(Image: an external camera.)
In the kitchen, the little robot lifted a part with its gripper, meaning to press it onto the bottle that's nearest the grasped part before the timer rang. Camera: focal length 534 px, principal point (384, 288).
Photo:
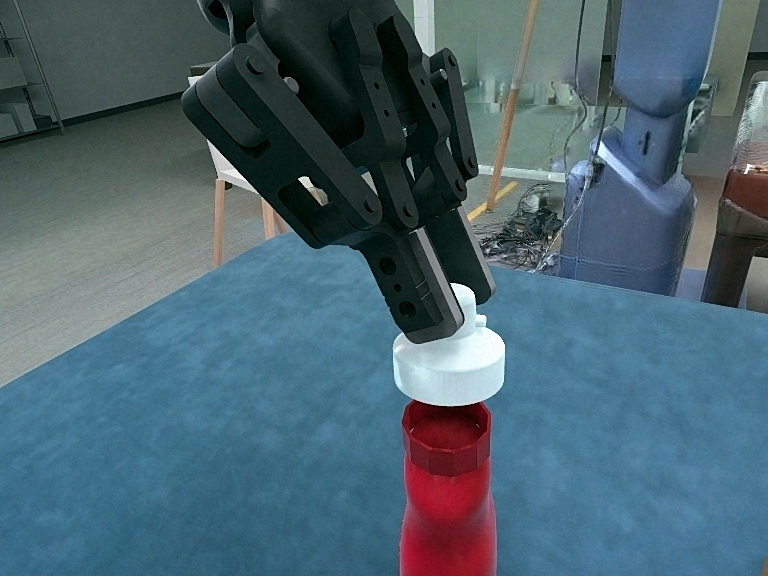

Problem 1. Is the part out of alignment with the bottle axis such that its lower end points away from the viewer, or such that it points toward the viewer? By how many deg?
toward, 9°
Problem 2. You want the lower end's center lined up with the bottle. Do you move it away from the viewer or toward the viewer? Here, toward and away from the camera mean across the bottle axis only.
toward
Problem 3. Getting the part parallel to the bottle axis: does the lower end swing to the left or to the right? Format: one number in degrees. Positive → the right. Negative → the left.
1
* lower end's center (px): (448, 376)
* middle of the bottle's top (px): (446, 418)
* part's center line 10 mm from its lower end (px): (448, 353)
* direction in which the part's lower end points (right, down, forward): [0.05, 0.94, 0.35]
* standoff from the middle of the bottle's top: 19.8 mm
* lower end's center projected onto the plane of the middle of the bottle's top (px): (449, 415)
